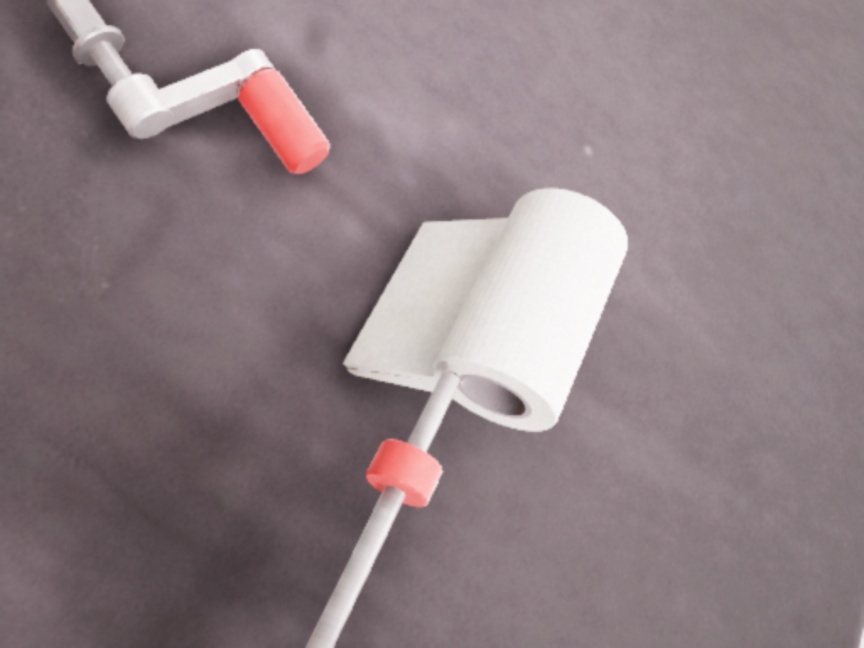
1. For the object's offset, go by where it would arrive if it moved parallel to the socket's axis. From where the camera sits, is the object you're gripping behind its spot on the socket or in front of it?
In front
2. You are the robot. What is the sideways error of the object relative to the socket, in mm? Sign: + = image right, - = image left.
-10 mm
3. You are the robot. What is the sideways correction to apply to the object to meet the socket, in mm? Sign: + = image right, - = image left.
+10 mm
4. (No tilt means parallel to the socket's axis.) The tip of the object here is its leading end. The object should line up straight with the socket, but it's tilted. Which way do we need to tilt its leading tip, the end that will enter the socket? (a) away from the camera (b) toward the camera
b
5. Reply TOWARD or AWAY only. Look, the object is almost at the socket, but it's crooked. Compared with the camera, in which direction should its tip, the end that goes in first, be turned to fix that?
TOWARD
